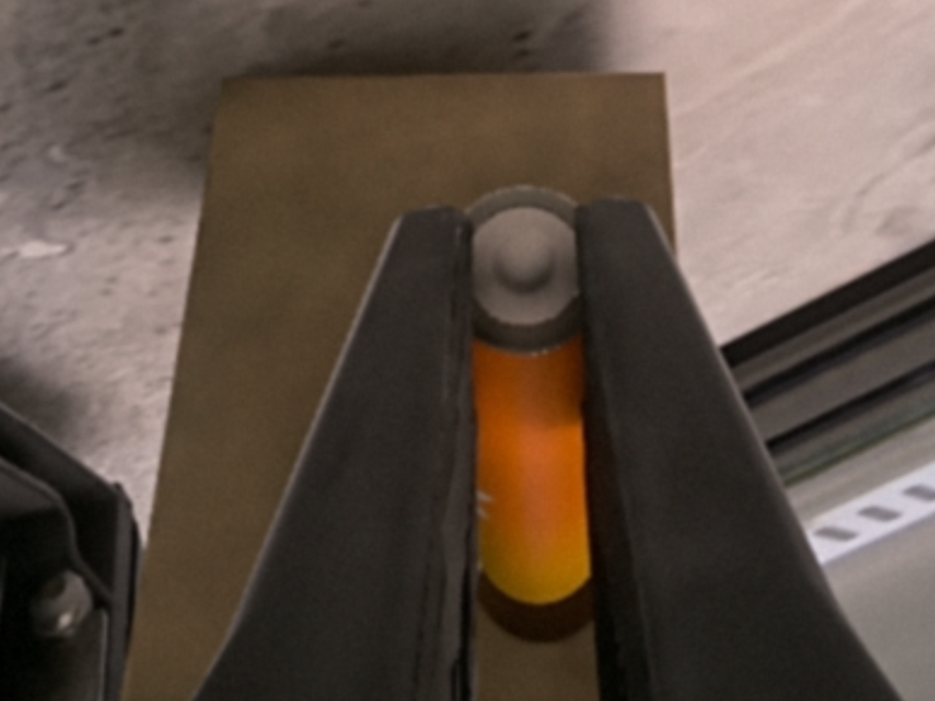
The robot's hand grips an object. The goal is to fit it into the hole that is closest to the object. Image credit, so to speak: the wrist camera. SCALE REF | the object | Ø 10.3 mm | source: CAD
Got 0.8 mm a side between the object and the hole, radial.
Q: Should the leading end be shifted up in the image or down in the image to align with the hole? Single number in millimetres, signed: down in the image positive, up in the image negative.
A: 0.5
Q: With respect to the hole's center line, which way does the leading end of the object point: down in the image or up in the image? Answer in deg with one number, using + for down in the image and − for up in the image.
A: 4
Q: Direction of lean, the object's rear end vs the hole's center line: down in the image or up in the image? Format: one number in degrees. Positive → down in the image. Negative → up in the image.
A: -4
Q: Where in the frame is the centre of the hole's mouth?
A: (541, 553)
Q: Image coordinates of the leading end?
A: (538, 530)
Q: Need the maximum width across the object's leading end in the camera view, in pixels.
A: 148 px
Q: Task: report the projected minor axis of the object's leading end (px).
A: 130 px
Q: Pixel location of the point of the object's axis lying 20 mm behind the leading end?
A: (532, 423)
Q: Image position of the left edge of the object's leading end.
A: (473, 531)
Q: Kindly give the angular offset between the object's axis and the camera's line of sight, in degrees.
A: 18°
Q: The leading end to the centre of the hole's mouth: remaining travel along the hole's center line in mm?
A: Unclear from nearly end-on: probably 0 to 10 mm. A look from the side would help.
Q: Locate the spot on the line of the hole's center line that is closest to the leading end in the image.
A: (540, 538)
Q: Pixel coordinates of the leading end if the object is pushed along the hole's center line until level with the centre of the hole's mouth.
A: (540, 546)
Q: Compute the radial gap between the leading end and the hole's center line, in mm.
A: 0.5 mm
